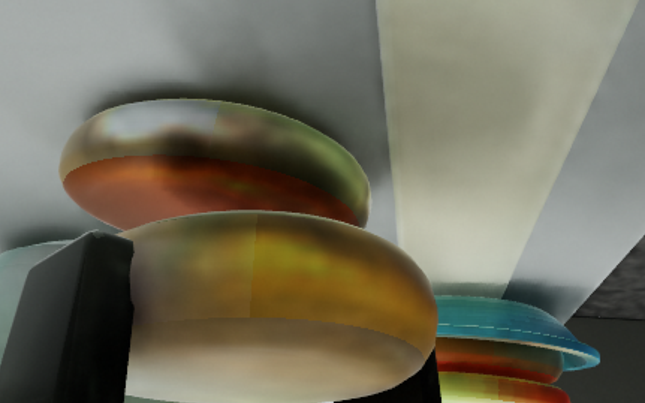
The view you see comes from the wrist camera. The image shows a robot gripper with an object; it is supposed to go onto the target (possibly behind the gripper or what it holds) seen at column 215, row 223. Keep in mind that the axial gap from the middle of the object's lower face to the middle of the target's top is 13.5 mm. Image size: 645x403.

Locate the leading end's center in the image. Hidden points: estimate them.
[259, 265]
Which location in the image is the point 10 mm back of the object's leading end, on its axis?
[256, 323]
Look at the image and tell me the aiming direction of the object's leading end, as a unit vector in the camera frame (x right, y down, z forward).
[-0.02, -0.83, 0.56]
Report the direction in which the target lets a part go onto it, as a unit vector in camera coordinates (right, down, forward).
[0.08, -0.87, 0.49]
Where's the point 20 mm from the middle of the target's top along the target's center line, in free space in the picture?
[198, 320]
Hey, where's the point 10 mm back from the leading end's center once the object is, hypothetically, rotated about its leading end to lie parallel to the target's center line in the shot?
[251, 324]
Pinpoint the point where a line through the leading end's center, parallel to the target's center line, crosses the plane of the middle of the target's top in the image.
[269, 192]
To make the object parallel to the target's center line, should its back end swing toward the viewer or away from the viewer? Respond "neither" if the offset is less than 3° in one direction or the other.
Away
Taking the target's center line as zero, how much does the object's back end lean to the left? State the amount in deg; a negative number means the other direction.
-5.0
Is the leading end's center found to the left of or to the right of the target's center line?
Right
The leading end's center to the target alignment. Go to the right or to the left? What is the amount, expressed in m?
0.0096 m left
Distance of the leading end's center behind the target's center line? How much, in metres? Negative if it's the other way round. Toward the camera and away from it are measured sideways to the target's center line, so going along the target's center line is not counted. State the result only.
-0.0242
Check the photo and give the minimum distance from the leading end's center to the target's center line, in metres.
0.0260
